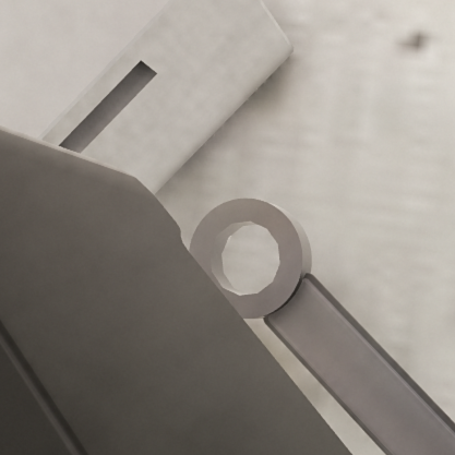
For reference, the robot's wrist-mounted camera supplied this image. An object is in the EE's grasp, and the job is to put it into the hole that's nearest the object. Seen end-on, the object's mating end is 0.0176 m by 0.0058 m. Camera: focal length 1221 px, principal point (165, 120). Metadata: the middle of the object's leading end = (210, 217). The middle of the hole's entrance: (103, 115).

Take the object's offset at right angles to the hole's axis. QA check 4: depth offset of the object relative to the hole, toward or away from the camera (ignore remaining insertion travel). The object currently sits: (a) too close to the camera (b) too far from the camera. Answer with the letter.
a
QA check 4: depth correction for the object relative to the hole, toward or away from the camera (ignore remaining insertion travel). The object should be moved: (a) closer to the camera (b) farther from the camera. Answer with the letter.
b
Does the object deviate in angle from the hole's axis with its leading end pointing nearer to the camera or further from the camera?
Further
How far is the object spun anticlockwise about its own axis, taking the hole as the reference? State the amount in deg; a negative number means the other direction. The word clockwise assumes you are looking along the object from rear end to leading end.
5
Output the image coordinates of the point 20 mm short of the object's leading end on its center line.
(302, 312)
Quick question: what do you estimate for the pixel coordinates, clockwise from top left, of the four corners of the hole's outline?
(140, 60), (157, 73), (67, 167), (45, 158)
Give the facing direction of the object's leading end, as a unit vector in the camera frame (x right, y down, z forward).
[-0.66, -0.67, 0.35]
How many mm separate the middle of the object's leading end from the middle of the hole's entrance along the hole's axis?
26.7 mm
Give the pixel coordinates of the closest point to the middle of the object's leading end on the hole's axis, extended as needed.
(213, 229)
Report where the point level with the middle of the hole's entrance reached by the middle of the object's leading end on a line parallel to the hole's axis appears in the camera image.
(96, 99)
